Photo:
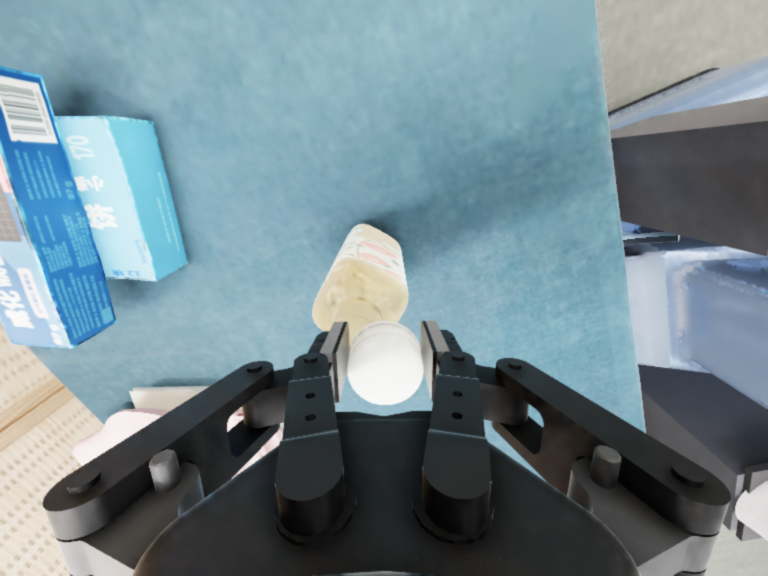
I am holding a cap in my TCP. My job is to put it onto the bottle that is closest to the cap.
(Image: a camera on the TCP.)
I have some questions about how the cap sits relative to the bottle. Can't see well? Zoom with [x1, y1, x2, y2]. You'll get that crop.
[300, 260, 520, 480]
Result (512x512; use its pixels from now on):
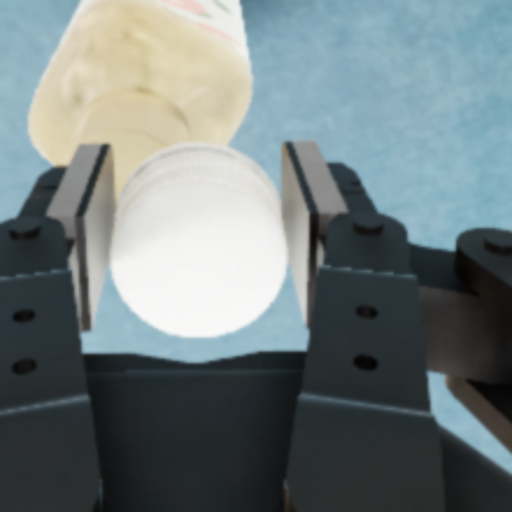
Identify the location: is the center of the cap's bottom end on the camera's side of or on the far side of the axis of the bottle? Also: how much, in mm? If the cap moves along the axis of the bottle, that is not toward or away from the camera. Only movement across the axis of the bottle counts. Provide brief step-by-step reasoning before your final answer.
Leading end at (198, 219), bottle at (125, 185)
Gap along the axis ≈ 14.7 mm
Pushed straight on, it lands at (198, 185)
Its miss has a component of 6.5 px towards the camera
Scale that way ≈ 3.51 px/mm
Offset = 6.5 / 3.51 = 1.9 mm
=> 1.9 mm to the camera's side
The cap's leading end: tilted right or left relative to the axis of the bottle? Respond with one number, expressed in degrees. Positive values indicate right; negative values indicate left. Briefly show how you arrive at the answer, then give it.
Leading end at (198, 219)
10 mm back along its center line: (198, 241)
If it were straight, that would be at (198, 246)
The difference has a component of 0.4 px left
At about 4.67 px/mm, that's 0.4 / 4.67 = 0.1 mm
Its rear end leans asin(0.1 / 10) = 1° that way, so its leading end points right
=> 1
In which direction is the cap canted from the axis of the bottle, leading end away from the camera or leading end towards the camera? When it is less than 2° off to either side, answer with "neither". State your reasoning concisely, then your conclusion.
Leading end at (198, 219)
10 mm back along its center line: (198, 241)
If it were straight, that would be at (198, 246)
The difference has a component of 5.2 px towards the camera
At about 3.91 px/mm, that's 5.2 / 3.91 = 1.3 mm
Its rear end leans asin(1.3 / 10) = 7° that way, so its leading end points away from the camera
=> Away
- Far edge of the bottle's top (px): (121, 240)
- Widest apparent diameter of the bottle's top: 130 px
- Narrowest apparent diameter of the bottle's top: 111 px
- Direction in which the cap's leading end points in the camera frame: [0.00, -0.25, 0.97]
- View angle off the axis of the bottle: 32°
